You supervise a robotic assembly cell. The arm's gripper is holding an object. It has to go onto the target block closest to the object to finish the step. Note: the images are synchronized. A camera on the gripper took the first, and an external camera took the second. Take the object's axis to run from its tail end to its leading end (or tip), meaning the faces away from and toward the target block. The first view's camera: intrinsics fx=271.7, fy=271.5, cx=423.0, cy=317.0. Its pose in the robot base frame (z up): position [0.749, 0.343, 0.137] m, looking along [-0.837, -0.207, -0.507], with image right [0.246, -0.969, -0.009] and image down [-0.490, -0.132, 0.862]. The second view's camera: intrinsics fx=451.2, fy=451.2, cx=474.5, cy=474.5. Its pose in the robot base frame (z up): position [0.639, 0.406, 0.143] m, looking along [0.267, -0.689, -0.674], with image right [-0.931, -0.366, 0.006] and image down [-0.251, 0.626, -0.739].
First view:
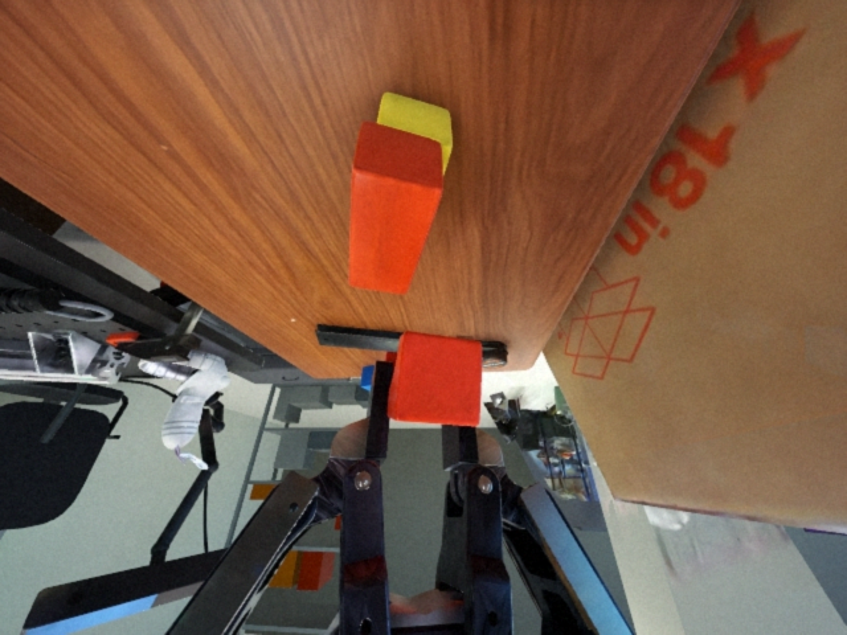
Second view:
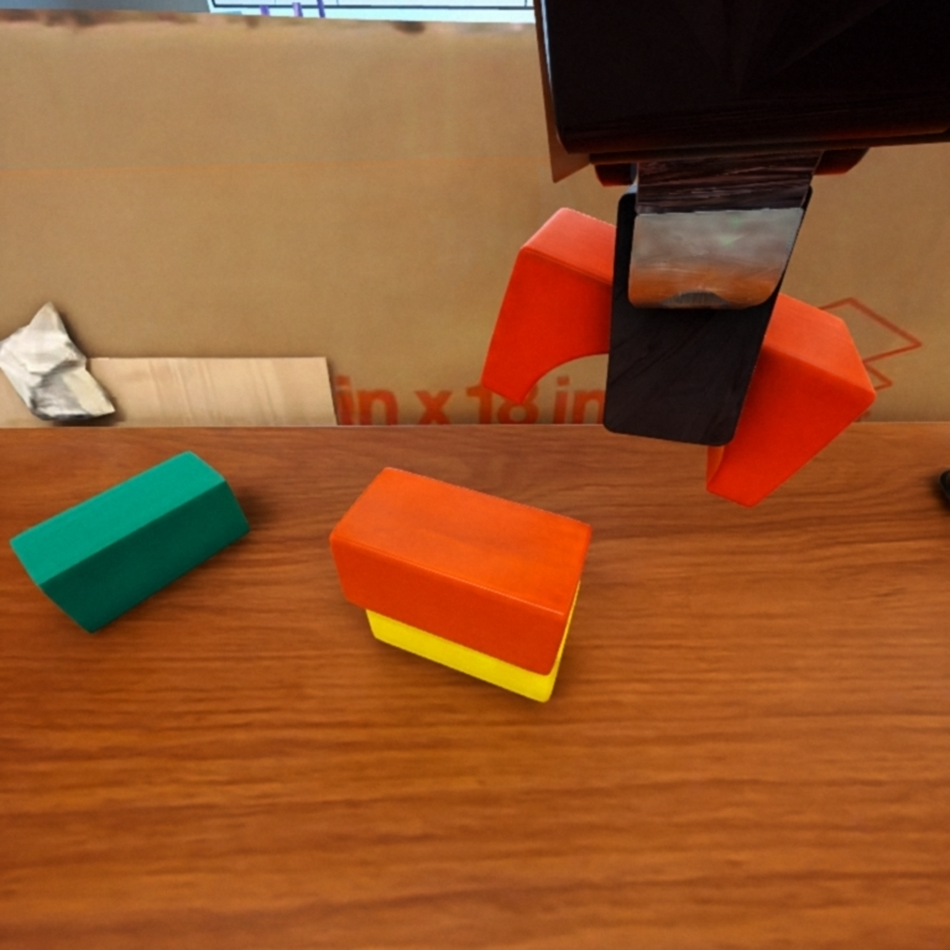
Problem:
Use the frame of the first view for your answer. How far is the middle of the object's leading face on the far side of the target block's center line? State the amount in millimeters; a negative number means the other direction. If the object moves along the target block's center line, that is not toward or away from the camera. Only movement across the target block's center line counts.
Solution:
32

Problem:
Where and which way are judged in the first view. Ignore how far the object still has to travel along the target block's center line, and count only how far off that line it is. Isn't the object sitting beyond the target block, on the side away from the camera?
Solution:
Yes

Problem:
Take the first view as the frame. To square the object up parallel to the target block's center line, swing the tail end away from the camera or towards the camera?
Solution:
towards

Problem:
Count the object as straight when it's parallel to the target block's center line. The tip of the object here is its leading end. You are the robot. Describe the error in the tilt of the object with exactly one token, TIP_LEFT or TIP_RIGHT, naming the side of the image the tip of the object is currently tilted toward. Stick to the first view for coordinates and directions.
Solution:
TIP_RIGHT

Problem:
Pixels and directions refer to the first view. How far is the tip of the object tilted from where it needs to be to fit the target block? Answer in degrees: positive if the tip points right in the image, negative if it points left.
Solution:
+3.2°
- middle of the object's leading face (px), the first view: (424, 348)
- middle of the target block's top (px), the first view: (386, 249)
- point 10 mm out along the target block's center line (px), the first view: (384, 268)
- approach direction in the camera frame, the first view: [0.01, -0.86, 0.51]
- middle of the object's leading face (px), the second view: (620, 409)
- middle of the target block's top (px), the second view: (462, 528)
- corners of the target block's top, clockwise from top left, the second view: (385, 462), (596, 521), (570, 620), (324, 536)
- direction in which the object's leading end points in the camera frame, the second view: [-0.23, 0.64, 0.73]
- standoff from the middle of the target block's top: 28 mm
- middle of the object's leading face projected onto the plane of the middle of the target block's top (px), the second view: (596, 497)
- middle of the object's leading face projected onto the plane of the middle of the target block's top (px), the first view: (424, 297)
